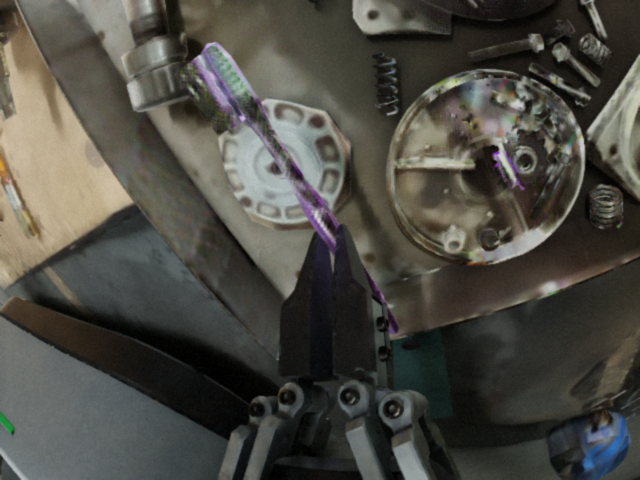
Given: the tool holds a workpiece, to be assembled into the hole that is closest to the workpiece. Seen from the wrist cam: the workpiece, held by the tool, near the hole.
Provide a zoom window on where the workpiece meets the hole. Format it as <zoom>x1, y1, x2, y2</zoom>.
<zoom>350, 300, 450, 400</zoom>
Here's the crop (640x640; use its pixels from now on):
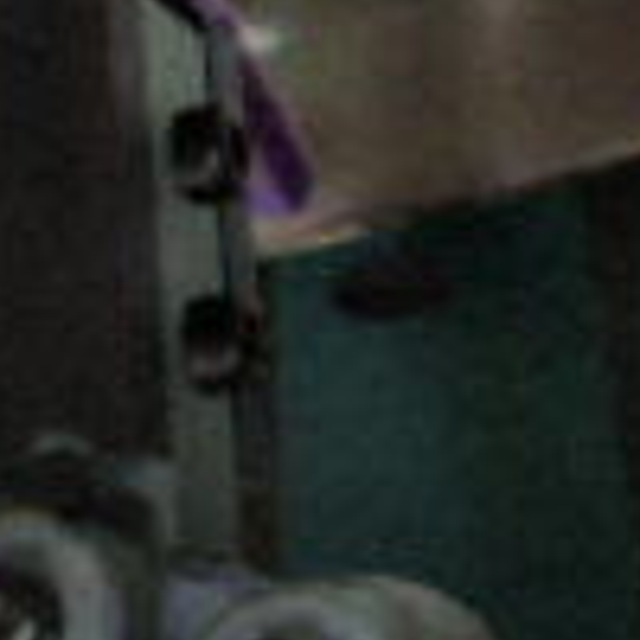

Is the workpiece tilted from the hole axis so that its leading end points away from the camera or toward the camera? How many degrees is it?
away, 7°

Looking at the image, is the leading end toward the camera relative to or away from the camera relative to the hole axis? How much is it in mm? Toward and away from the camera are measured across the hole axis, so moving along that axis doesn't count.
away, 1.1 mm

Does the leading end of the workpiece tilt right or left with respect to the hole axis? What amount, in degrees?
right, 7°

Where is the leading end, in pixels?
(286, 210)

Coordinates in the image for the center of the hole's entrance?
(385, 290)

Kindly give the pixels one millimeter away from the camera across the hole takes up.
8.1

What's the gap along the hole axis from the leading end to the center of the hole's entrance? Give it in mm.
15.3 mm

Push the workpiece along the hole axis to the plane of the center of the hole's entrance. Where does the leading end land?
(319, 303)

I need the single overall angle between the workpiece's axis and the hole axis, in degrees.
10°
